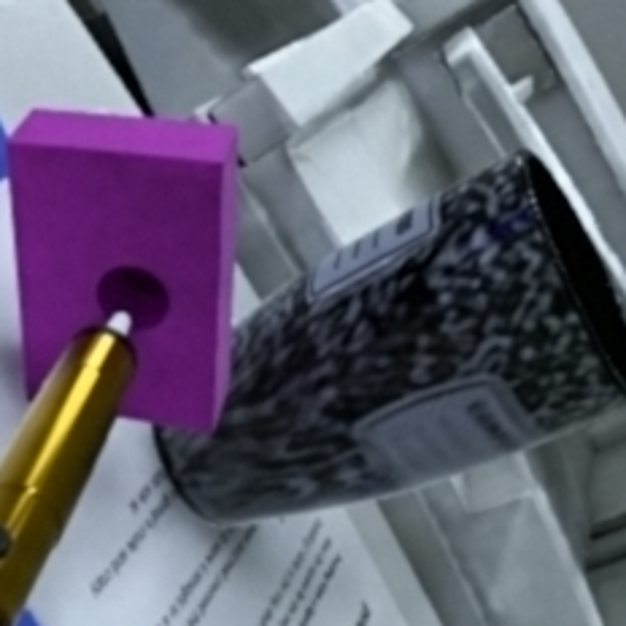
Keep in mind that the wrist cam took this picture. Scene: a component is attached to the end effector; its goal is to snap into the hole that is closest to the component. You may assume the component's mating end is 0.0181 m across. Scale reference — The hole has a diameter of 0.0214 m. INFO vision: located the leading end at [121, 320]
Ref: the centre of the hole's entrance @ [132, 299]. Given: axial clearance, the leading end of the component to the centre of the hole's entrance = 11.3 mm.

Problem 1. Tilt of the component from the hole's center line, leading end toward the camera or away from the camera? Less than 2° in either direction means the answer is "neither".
Away
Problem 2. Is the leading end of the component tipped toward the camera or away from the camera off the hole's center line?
Away
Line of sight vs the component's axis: 31°
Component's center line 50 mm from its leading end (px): [72, 417]
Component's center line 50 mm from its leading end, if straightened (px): [65, 432]
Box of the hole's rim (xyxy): [96, 266, 169, 330]
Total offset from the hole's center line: 0 mm
